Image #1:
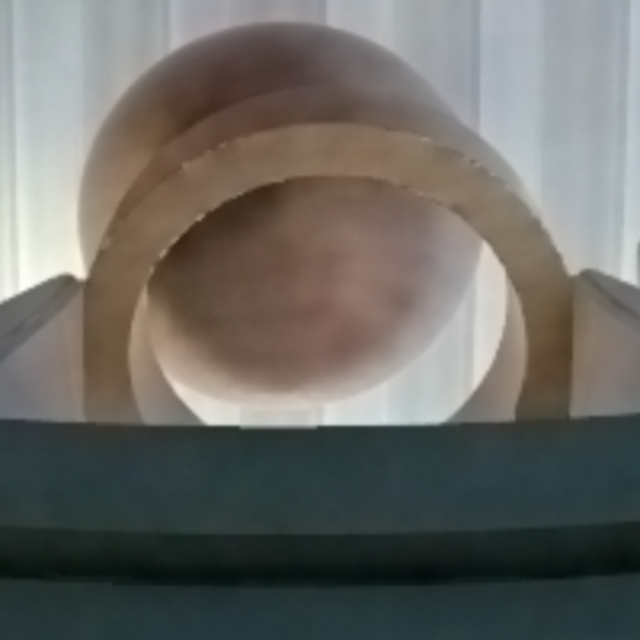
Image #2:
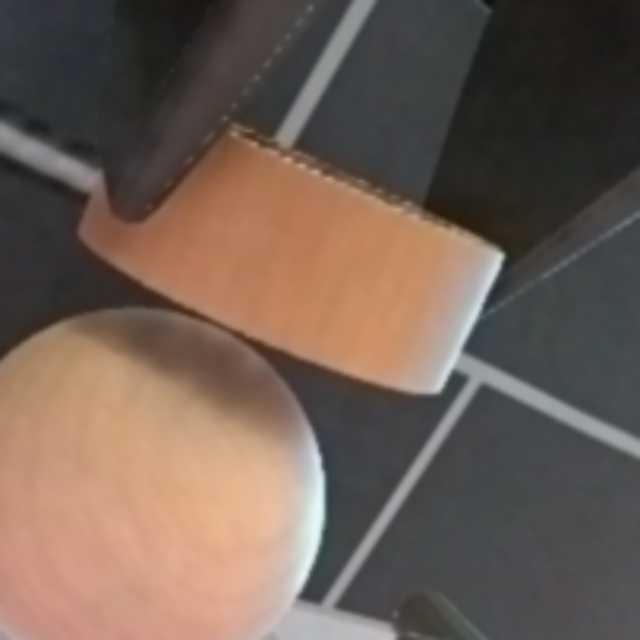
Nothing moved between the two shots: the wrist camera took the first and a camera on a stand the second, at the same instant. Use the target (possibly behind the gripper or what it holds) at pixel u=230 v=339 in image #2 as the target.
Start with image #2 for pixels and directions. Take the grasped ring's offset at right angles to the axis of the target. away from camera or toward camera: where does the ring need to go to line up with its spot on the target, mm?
toward camera, 1.3 mm
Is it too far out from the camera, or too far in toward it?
Too far out from the camera, 1.3 mm.
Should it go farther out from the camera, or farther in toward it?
Farther in toward the camera, 1.3 mm.
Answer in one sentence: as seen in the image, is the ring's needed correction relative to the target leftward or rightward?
Its needed correction is leftward.
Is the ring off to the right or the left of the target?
It's off to the right.
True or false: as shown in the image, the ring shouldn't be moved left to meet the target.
False
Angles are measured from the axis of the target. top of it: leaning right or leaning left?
left
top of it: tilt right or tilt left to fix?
right
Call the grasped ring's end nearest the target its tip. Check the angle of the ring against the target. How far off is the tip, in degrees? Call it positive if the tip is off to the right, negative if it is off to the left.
+8°
